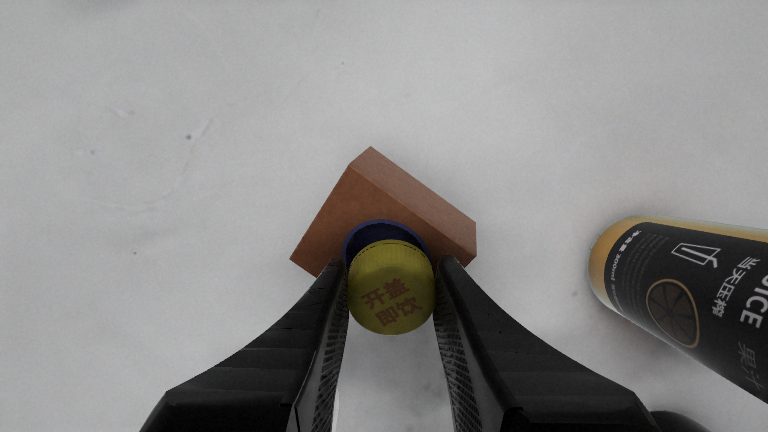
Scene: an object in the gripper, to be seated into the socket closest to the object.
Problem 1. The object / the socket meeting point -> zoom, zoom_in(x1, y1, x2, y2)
zoom_in(300, 170, 470, 340)
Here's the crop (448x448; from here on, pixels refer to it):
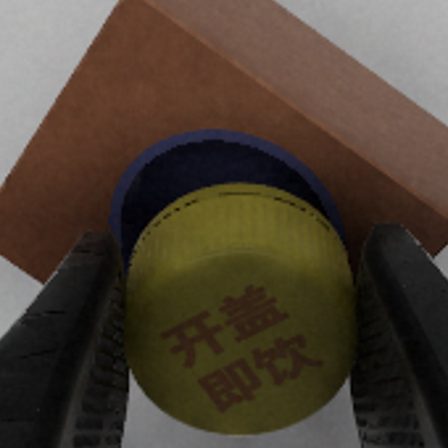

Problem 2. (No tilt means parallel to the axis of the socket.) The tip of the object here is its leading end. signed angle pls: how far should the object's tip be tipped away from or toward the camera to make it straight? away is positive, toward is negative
-4°

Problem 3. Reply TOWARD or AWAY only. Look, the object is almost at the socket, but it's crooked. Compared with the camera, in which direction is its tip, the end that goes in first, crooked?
AWAY

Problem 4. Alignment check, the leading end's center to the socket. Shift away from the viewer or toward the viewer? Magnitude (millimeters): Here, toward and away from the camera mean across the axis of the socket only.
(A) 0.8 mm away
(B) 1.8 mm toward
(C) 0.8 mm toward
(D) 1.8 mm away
B

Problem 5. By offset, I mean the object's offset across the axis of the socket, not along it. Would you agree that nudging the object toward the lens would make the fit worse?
No

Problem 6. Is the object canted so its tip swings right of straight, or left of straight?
Left
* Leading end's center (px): [239, 279]
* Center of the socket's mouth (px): [224, 240]
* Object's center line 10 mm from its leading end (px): [240, 322]
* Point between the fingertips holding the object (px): [240, 289]
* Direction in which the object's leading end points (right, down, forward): [0.00, -0.40, 0.92]
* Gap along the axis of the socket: 5.1 mm
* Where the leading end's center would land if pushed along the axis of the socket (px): [246, 260]
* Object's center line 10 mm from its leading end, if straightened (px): [223, 322]
